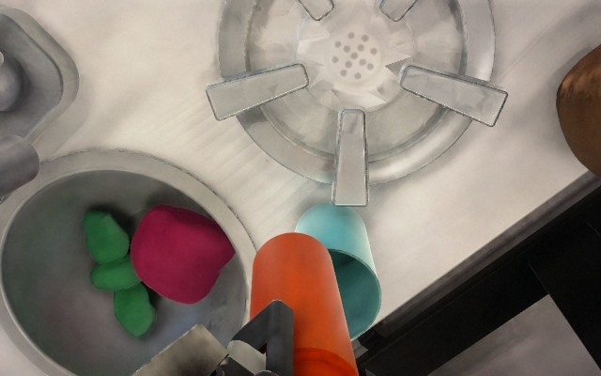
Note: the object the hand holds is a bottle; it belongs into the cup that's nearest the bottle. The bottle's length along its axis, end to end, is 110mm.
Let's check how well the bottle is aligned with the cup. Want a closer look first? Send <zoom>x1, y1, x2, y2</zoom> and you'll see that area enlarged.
<zoom>180, 86, 470, 376</zoom>
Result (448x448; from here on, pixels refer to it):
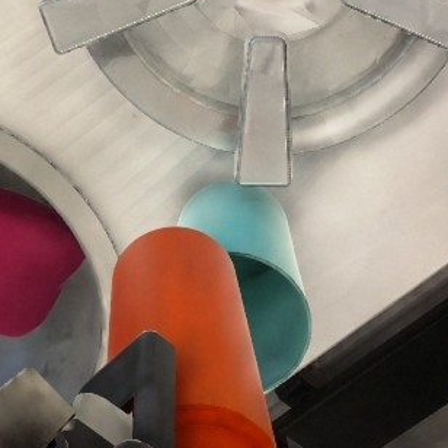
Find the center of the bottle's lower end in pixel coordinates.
[173, 281]
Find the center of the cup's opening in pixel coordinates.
[228, 327]
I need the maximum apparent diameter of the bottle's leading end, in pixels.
124
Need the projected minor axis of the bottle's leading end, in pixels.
110
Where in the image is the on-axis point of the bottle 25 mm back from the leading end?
[177, 327]
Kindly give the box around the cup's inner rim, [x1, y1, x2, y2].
[150, 256, 307, 394]
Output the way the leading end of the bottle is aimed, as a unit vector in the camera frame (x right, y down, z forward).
[-0.05, -0.33, 0.94]
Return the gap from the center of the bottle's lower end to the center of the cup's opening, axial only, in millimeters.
6.0
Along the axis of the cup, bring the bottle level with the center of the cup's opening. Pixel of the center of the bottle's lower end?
[175, 271]
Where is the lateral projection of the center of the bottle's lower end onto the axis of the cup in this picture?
[227, 338]
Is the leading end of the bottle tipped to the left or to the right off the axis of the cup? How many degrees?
7 degrees left
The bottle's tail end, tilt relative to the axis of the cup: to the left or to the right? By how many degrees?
7 degrees right
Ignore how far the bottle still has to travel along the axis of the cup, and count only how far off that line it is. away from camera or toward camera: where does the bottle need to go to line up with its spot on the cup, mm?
away from camera, 15.8 mm
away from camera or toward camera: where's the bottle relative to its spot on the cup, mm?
toward camera, 15.8 mm
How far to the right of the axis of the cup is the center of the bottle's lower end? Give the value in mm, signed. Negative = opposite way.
-16.3
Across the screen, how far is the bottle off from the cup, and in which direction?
16.3 mm to the left
